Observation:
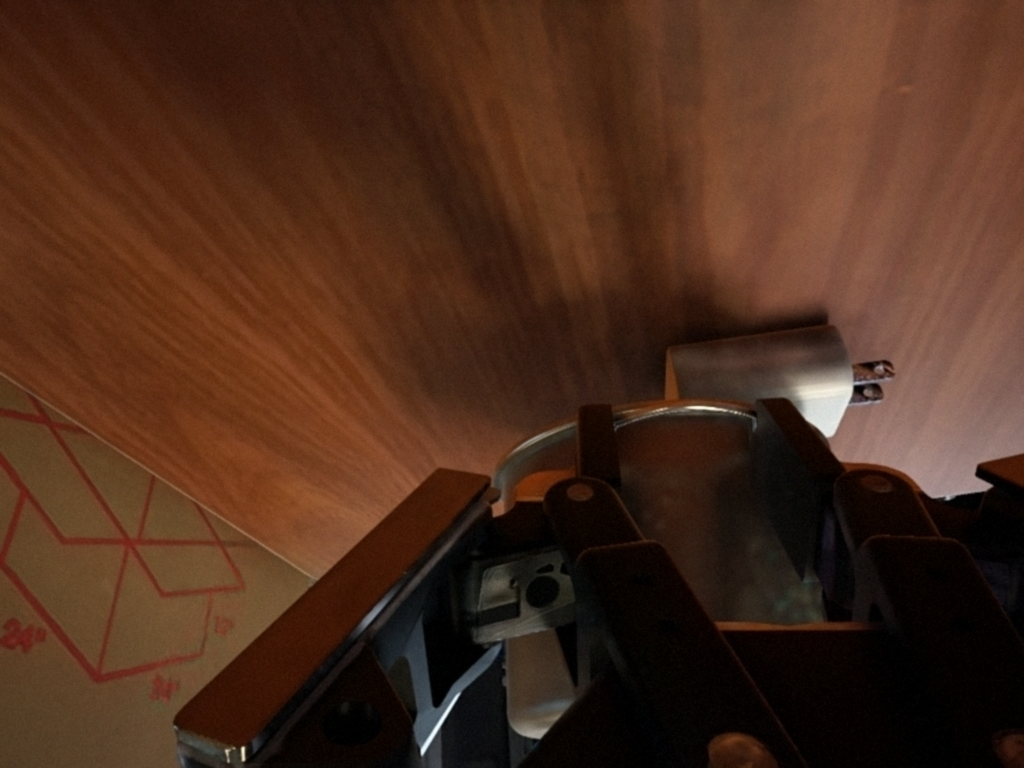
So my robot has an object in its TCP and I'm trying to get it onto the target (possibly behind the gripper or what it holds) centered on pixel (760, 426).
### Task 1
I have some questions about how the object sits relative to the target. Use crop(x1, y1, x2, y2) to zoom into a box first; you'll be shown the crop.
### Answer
crop(310, 138, 940, 768)
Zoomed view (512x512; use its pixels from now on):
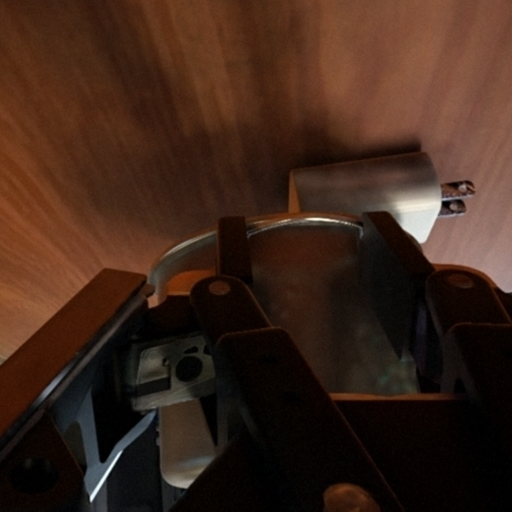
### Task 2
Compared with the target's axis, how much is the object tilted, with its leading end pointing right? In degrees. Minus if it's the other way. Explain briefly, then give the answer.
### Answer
Leading end at (280, 272)
20 mm back along its center line: (287, 326)
If it were straight, that would be at (290, 325)
The difference has a component of 3.8 px left
At about 2.93 px/mm, that's 3.8 / 2.93 = 1.3 mm
Its tail end leans asin(1.3 / 20) = 4° that way, so its leading end points right
Answer: 4
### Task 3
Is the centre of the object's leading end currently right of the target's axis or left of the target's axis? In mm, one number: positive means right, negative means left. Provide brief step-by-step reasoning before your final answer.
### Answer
Leading end at (280, 272), target at (365, 234)
Gap along the axis ≈ 9.2 mm
Pushed straight on, it lands at (276, 250)
Its miss has a component of 90.3 px left
Scale that way ≈ 2.82 px/mm
Offset = 90.3 / 2.82 = 32.0 mm
Answer: -32.0
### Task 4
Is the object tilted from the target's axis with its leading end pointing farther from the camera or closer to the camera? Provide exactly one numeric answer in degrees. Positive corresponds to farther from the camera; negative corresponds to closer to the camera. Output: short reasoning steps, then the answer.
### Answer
Leading end at (280, 272)
20 mm back along its center line: (287, 326)
If it were straight, that would be at (290, 325)
The difference has a component of 1.0 px farther from the camera
At about 1.02 px/mm, that's 1.0 / 1.02 = 1.0 mm
Its tail end leans asin(1.0 / 20) = 3° that way, so its leading end points closer to the camera
Answer: -3
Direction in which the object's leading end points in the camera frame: [-0.02, -0.88, 0.48]
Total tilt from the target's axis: 5°
